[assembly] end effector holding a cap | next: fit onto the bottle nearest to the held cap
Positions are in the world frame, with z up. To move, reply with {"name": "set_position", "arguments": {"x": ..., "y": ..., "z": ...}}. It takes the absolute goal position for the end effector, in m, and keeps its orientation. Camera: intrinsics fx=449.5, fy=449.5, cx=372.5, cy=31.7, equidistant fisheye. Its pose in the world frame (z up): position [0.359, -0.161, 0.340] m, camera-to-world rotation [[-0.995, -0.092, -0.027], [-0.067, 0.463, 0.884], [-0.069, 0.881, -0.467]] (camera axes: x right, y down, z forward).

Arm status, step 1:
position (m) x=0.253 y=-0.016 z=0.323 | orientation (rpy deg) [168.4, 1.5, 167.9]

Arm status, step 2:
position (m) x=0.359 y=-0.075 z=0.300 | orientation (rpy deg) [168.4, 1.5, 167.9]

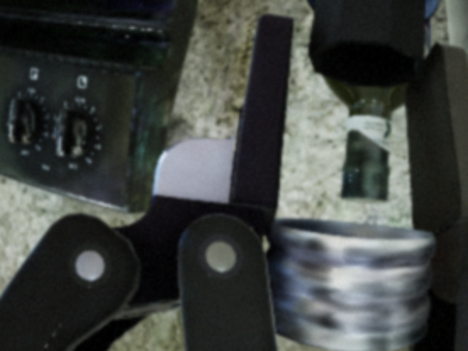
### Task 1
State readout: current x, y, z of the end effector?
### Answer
x=0.359 y=-0.075 z=0.300
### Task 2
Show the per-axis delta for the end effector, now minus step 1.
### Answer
x=0.106 y=-0.059 z=-0.023
